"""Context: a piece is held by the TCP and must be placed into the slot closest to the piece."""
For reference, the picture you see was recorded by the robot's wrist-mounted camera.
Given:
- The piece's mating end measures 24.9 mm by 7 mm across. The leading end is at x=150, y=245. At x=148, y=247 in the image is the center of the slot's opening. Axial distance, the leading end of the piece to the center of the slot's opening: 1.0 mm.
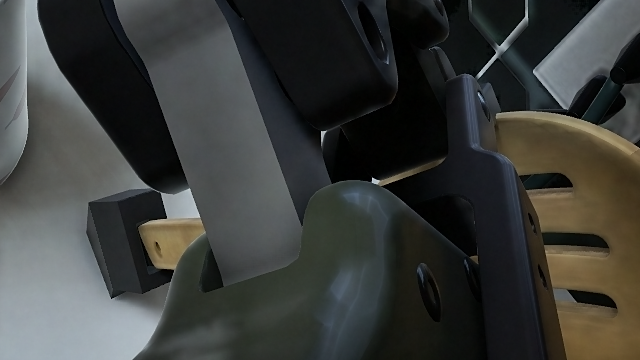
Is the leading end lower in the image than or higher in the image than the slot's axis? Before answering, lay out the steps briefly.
Leading end at x=150, y=245, slot at x=148, y=247
Gap along the axis ≈ 1.0 mm
Pushed straight in, it lands at x=149, y=245
Its miss has a component of 2.0 px up in the image
Scale that way ≈ 1.88 px/mm
Offset = 2.0 / 1.88 = 1.1 mm
=> Higher
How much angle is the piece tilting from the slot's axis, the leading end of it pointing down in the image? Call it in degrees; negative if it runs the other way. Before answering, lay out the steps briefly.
Leading end at x=150, y=245
50 mm back along its center line: x=183, y=245
If it were straight, that would be at x=201, y=248
The difference has a component of 1.7 px up in the image
At about 2.1 px/mm, that's 1.7 / 2.1 = 0.8 mm
Its tail end leans asin(0.8 / 50) = 1° that way, so its leading end points down in the image
=> 1
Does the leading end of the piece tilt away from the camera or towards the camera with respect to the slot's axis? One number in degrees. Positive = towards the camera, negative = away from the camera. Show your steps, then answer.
If it were straight, the piece would be seen about 29° from end-on
It's seen about 18° from end-on
Its tail end leans 29 - 18 = 11° towards the camera, so its leading end points away from the camera
=> -11
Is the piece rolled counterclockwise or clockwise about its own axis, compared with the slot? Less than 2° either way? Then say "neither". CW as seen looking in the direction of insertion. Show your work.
Across its leading end, its midline runs from x=142, y=227 to x=158, y=262
Matched to the slot, that would run from x=144, y=226 to x=156, y=263
So it's rolled about 7° counterclockwise
=> Counterclockwise
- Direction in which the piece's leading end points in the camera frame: [-0.52, 0.08, 0.85]
